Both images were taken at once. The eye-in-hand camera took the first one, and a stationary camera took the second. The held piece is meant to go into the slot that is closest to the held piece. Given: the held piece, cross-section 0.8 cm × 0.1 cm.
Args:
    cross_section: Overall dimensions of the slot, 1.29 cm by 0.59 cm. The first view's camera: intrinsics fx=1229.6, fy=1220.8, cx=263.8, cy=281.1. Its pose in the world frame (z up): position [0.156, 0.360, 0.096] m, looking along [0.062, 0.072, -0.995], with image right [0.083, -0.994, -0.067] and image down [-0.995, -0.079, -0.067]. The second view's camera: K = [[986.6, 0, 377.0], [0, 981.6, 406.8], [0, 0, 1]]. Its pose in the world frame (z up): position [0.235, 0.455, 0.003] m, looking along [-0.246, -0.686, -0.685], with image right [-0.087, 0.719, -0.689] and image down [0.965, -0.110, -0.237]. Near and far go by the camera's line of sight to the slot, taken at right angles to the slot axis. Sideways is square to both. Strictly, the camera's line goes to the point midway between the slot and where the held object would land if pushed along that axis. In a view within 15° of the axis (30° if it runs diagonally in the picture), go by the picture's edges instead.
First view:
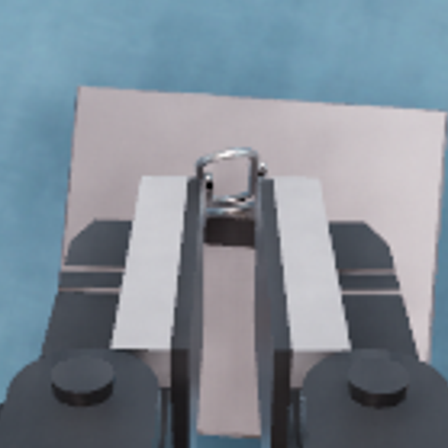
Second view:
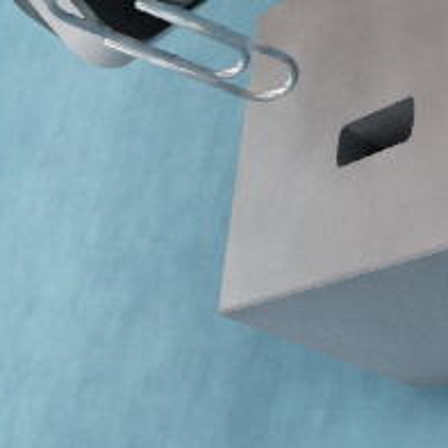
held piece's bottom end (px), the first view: (230, 212)
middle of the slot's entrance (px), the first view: (235, 225)
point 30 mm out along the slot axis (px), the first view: (211, 195)
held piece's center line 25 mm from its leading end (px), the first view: (230, 161)
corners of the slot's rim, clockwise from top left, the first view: (190, 200), (284, 207), (280, 250), (186, 243)
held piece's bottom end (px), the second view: (292, 87)
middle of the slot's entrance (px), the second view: (374, 132)
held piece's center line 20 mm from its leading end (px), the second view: (128, 19)
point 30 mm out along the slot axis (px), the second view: (165, 3)
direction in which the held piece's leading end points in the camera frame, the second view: [0.75, 0.13, 0.64]
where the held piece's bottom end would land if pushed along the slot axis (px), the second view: (371, 136)
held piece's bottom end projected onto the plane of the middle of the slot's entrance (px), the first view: (239, 223)
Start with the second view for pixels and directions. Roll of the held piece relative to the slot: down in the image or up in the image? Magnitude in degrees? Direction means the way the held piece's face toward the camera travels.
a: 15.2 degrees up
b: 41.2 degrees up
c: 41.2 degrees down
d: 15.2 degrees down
a
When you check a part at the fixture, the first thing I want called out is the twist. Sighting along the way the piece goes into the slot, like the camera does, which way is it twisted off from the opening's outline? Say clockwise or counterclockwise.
counterclockwise
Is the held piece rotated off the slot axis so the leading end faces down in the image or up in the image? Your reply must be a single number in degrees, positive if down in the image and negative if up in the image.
-7.7
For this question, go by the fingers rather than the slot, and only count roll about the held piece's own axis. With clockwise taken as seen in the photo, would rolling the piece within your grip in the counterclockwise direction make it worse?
Yes
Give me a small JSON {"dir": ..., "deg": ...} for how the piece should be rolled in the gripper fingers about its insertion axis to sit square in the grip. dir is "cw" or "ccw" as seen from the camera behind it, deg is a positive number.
{"dir": "cw", "deg": 10.5}
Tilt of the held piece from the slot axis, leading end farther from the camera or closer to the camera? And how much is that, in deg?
closer, 0.3 degrees
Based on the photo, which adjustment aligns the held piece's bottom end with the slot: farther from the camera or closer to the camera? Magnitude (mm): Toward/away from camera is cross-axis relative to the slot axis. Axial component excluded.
closer, 0.2 mm
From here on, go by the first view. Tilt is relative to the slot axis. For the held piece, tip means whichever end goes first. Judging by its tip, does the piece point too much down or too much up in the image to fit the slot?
down
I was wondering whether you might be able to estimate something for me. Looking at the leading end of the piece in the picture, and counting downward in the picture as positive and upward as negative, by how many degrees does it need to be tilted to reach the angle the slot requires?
-5.4°
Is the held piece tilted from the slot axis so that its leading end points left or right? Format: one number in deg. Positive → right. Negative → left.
-5.4
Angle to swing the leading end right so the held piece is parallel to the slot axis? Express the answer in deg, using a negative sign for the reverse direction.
5.4
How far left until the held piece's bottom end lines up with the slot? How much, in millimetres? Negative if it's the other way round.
0.5
